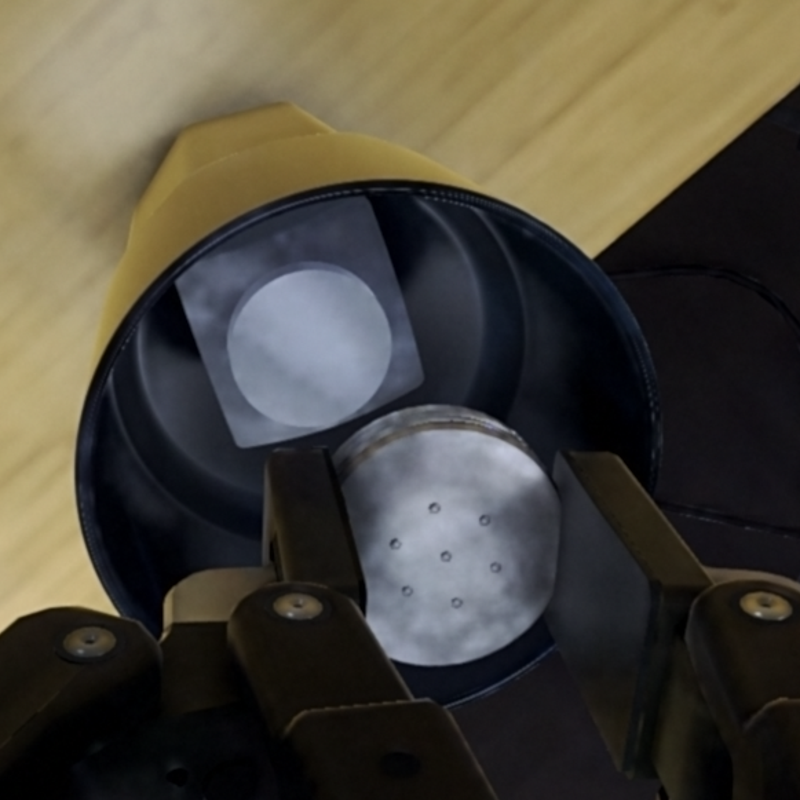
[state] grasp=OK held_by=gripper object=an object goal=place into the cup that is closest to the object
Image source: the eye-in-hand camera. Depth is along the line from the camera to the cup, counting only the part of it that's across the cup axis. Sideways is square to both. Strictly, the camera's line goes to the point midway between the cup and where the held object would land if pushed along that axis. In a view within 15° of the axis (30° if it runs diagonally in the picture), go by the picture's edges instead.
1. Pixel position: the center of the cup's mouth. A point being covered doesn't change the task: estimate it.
x=372, y=476
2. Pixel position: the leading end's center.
x=430, y=524
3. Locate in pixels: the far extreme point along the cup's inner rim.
x=474, y=690
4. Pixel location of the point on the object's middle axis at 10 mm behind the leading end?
x=445, y=554
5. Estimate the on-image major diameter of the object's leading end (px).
251 px
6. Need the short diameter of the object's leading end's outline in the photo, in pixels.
229 px
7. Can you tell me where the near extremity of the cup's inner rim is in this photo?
x=254, y=226
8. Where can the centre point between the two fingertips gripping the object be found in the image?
x=434, y=515
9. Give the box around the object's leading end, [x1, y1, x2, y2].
[306, 404, 552, 639]
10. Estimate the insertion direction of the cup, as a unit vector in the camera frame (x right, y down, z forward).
[-0.08, -0.39, 0.92]
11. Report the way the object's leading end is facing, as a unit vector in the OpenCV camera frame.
[-0.04, -0.30, 0.95]
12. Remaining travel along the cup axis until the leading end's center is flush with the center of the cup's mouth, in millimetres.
11.8 mm
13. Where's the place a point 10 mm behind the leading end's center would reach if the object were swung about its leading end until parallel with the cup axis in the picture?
x=448, y=562
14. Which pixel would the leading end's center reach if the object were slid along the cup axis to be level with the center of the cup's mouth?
x=410, y=485
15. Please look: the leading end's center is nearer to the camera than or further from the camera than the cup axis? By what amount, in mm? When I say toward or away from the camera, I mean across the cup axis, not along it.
Further, 3.5 mm
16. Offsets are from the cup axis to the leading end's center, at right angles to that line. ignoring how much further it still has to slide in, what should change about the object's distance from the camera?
make it closer
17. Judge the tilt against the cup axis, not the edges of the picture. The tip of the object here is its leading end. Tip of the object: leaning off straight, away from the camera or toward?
Away
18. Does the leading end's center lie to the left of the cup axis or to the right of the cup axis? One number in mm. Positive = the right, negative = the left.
3.9
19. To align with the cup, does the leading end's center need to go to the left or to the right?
Left
